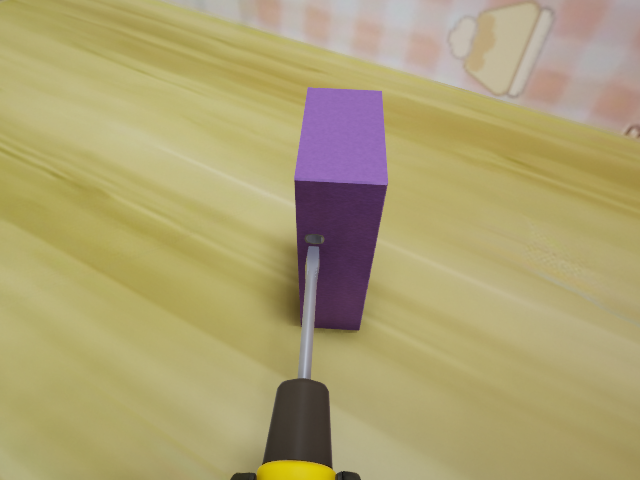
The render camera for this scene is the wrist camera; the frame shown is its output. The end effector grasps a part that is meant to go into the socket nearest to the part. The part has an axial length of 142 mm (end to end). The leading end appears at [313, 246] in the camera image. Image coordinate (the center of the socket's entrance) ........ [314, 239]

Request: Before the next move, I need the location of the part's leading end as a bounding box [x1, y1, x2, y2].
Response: [308, 245, 319, 248]
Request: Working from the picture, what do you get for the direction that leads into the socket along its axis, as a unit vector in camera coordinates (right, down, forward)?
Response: [0.06, -0.77, 0.64]
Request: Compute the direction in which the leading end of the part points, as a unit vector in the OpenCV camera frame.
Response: [0.05, -0.75, 0.66]
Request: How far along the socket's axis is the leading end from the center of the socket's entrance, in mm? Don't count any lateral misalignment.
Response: 6 mm
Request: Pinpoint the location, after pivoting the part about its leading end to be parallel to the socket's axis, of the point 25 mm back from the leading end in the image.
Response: [307, 315]
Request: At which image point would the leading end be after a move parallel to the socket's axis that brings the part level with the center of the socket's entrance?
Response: [315, 232]
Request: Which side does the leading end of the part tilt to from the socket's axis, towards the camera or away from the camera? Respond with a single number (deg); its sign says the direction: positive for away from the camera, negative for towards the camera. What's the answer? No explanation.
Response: 2
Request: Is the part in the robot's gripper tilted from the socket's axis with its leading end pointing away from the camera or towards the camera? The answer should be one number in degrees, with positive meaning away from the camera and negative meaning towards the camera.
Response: 2
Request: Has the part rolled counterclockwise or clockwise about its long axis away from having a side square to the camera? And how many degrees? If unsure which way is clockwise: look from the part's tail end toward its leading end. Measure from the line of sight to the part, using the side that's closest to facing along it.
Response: Hard to tell from this view: probably between 8 degrees clockwise and 21 degrees counterclockwise. A closer look or another angle would help.
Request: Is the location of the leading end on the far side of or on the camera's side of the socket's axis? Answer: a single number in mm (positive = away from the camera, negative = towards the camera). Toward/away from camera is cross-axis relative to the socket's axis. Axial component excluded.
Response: -4
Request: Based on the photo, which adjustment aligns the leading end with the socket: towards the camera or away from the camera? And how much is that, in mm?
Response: 4 mm away
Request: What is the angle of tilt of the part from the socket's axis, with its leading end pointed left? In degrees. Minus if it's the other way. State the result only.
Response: 1
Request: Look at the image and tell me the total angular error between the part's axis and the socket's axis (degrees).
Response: 2
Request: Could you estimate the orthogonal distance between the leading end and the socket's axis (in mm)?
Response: 4
